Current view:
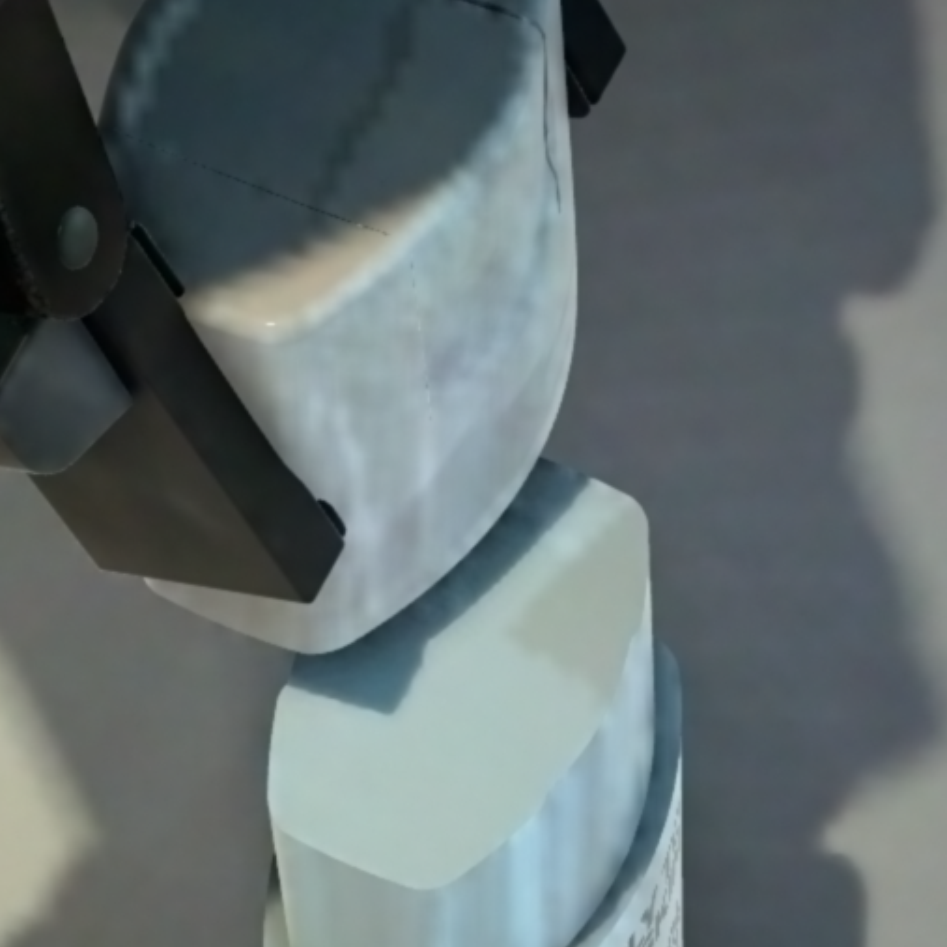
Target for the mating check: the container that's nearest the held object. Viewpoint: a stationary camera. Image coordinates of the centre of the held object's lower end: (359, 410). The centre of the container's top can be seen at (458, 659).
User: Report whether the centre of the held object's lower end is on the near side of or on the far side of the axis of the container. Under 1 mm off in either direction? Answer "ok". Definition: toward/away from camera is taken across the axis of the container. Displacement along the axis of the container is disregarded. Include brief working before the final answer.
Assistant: Bottom at (359, 410), container at (458, 659)
Gap along the axis ≈ 6.6 mm
Pushed straight on, it lands at (363, 453)
Its miss has a component of 214.9 px to the far side
Scale that way ≈ 10.75 px/mm
Offset = 214.9 / 10.75 = 20.0 mm
So: Far side

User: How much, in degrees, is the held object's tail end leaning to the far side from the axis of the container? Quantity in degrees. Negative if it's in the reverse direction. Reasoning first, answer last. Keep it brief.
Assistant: If it were straight, the held object would be seen about 32° from end-on
It's seen about 33° from end-on
Its tail end leans 33 - 32 = 1° to the far side, so its bottom points to the near side
So: 1

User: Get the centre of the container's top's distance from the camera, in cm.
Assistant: 43.7 cm

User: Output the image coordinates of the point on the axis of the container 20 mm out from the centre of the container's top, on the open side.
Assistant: (447, 530)

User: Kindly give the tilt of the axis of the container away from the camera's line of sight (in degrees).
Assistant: 29

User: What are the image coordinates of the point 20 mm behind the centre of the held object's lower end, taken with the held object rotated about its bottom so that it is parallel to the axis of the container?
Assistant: (343, 272)

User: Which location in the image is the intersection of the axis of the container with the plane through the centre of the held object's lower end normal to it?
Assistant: (455, 618)
